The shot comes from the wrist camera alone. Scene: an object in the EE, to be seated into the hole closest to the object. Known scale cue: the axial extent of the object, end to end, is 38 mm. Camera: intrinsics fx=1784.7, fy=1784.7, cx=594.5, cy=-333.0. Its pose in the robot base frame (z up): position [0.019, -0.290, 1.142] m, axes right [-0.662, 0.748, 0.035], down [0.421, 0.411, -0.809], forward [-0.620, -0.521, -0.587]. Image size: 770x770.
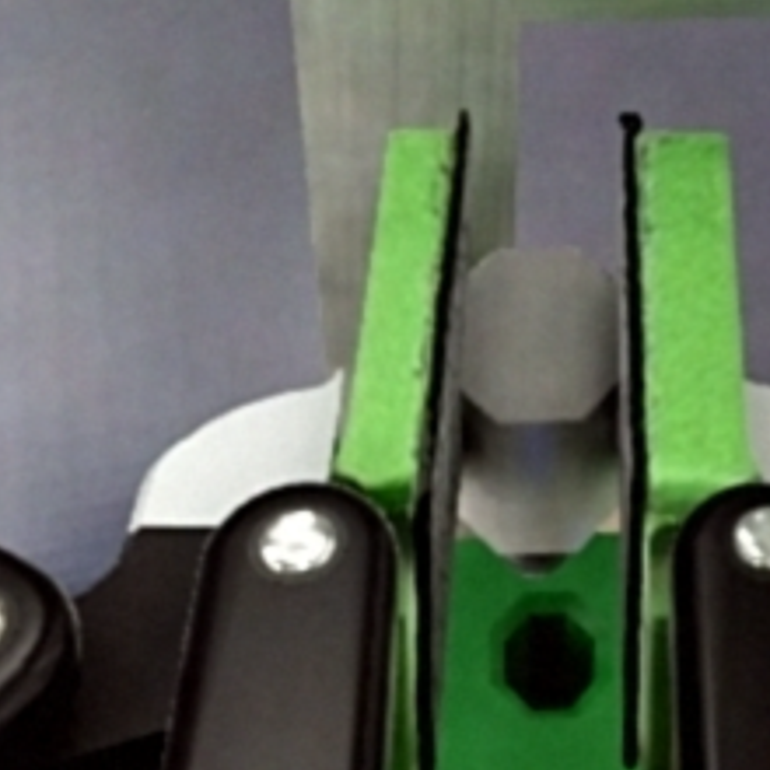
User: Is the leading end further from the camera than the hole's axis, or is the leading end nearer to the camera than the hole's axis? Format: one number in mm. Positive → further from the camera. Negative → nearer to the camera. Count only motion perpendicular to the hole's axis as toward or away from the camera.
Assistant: 1.5
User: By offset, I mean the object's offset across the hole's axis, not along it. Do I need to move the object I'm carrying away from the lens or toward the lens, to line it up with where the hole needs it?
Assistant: I need to move it toward the lens.
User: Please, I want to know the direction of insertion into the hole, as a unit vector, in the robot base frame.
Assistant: [0.00, 0.00, -1.00]
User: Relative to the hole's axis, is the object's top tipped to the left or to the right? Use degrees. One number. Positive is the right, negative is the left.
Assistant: -1
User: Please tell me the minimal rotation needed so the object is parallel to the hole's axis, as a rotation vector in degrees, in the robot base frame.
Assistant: [1, -2, 0]
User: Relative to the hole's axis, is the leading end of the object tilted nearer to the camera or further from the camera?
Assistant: further
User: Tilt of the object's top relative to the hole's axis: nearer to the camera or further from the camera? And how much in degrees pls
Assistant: nearer, 2 degrees
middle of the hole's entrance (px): (550, 653)
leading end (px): (535, 559)
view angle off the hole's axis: 25 degrees
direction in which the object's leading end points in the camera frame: [-0.02, 0.79, 0.61]
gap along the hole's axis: 14.9 mm
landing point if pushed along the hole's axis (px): (533, 637)
